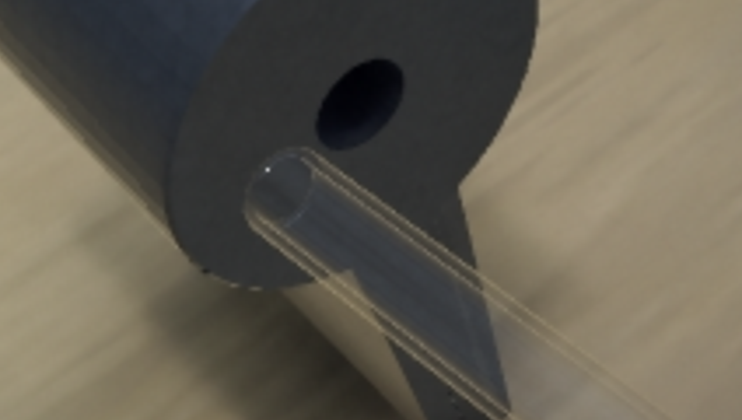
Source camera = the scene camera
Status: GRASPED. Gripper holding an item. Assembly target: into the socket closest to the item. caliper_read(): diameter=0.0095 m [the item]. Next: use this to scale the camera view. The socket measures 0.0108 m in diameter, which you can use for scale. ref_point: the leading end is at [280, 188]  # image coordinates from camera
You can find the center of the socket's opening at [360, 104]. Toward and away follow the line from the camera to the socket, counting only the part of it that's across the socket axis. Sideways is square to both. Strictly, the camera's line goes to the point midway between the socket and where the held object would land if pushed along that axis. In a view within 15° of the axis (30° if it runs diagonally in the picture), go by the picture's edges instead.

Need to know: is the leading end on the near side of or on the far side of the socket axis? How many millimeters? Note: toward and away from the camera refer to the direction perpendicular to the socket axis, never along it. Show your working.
Leading end at [280, 188], socket at [360, 104]
Gap along the axis ≈ 2.4 mm
Pushed straight in, it lands at [267, 174]
Its miss has a component of 20.1 px to the near side
Scale that way ≈ 6.1 px/mm
Offset = 20.1 / 6.1 = 3.3 mm
Answer: 3.3 mm to the near side

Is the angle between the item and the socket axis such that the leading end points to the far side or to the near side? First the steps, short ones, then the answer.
If it were straight, the item would be seen about 53° from end-on
It's seen about 50° from end-on
Its rear end leans 53 - 50 = 3° to the near side, so its leading end points to the far side
Answer: far side

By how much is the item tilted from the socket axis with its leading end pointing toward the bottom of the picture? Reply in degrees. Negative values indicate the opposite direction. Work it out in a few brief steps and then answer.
Leading end at [280, 188]
30 mm back along its center line: [487, 346]
If it were straight, that would be at [475, 377]
The difference has a component of 31.4 px toward the top of the picture
At about 11.25 px/mm, that's 31.4 / 11.25 = 2.8 mm
Its rear end leans asin(2.8 / 30) = 5° that way, so its leading end points toward the bottom of the picture
Answer: +5

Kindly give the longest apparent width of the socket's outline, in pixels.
109

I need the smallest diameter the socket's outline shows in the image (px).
65

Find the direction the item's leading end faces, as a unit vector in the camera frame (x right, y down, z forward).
[-0.55, -0.43, 0.72]

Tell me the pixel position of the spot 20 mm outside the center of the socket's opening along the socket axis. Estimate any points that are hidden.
[488, 219]

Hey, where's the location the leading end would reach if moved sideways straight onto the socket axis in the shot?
[375, 117]

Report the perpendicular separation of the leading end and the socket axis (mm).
11.8
